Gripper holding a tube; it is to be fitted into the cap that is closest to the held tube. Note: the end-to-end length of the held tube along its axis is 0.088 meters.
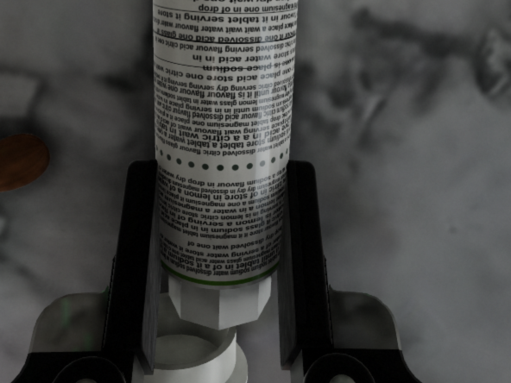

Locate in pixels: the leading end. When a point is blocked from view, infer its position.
[219, 295]

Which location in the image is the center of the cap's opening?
[175, 326]

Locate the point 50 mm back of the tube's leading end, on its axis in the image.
[223, 91]

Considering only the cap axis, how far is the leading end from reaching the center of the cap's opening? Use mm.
8.1 mm

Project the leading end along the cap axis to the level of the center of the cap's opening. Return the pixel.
[218, 325]

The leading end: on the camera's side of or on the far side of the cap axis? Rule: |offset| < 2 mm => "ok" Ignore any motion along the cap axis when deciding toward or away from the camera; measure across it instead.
ok

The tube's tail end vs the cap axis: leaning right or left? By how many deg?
0°

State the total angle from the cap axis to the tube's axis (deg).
3°
